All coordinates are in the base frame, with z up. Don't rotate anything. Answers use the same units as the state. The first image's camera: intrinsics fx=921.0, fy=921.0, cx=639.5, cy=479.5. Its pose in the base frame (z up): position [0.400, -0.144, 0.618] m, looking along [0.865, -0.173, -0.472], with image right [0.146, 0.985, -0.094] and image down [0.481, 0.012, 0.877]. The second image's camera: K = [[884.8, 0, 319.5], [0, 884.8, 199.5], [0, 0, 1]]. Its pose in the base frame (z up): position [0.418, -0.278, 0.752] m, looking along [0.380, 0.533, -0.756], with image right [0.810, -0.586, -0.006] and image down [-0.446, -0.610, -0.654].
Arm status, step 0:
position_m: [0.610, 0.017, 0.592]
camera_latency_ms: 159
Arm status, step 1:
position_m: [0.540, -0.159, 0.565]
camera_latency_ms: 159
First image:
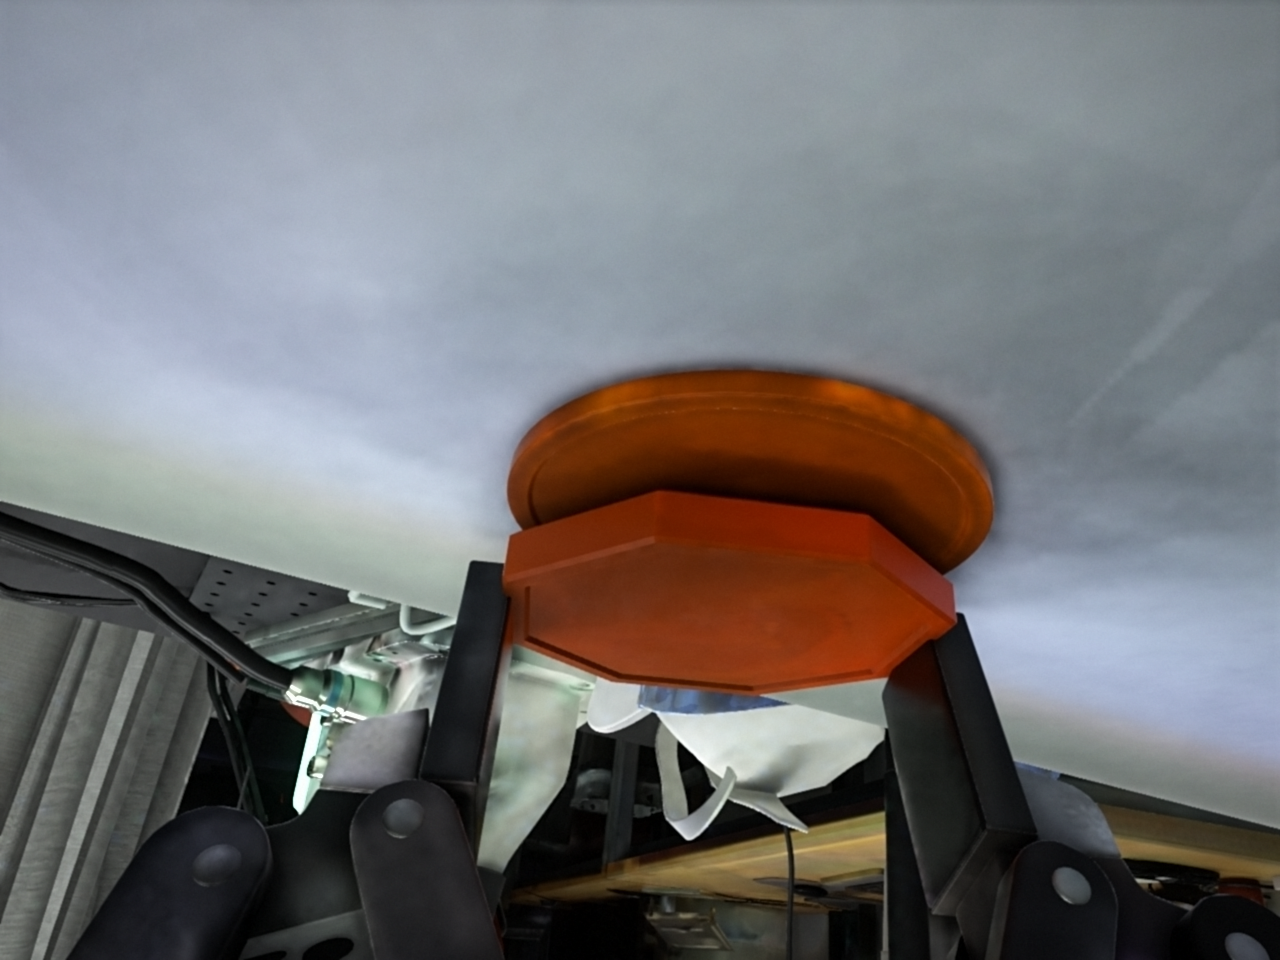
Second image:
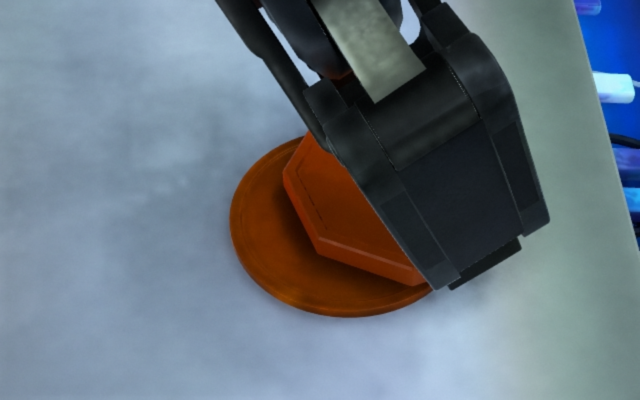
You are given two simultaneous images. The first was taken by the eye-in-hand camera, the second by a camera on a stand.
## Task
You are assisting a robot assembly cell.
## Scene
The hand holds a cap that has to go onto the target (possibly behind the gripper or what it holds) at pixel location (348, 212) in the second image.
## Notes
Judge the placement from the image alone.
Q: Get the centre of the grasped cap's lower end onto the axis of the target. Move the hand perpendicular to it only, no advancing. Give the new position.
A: [0.523, -0.155, 0.565]
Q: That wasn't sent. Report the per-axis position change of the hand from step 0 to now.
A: [-0.070, -0.176, -0.027]
